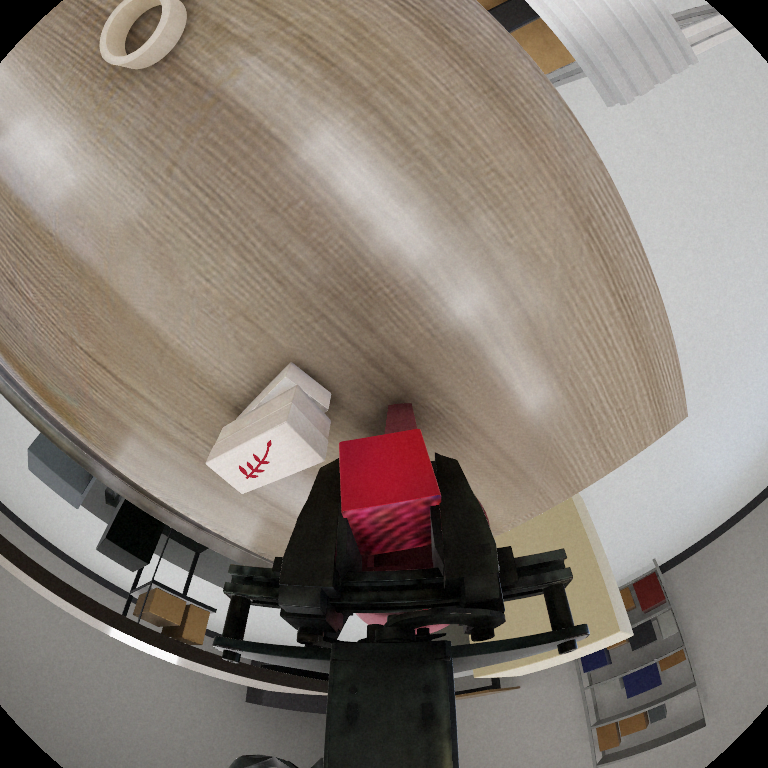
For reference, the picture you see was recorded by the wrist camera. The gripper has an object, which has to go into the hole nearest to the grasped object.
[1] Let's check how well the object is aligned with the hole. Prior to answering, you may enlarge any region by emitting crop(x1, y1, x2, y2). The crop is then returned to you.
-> crop(300, 440, 500, 640)
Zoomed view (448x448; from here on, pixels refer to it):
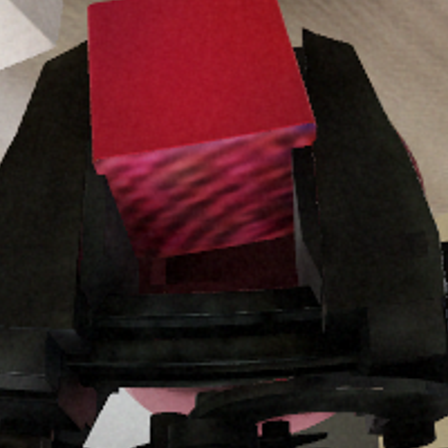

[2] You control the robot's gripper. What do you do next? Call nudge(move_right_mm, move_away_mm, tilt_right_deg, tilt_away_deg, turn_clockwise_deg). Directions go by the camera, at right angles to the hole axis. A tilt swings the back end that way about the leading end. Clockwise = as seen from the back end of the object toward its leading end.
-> nudge(3.5, 0.5, 0, -1, 8)

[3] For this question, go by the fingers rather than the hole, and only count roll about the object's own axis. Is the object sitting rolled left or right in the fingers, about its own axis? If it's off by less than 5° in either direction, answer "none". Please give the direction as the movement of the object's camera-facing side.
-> right

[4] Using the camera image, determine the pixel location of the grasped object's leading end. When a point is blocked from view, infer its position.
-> x=209, y=172

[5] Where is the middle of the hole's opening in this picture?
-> x=235, y=205

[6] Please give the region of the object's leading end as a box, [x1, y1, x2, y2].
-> [118, 91, 315, 262]

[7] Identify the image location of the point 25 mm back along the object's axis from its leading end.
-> x=193, y=74

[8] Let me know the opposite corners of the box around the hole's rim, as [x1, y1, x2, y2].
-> [150, 131, 326, 284]

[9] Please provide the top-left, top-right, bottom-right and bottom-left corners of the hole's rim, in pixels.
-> x=156, y=141, x=310, y=131, x=326, y=274, x=150, y=284

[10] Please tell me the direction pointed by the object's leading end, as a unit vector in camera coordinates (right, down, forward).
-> [0.11, 0.83, 0.55]

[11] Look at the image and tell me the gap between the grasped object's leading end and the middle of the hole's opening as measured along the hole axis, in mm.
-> 13 mm

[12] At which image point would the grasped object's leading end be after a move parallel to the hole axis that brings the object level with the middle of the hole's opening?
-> x=216, y=210
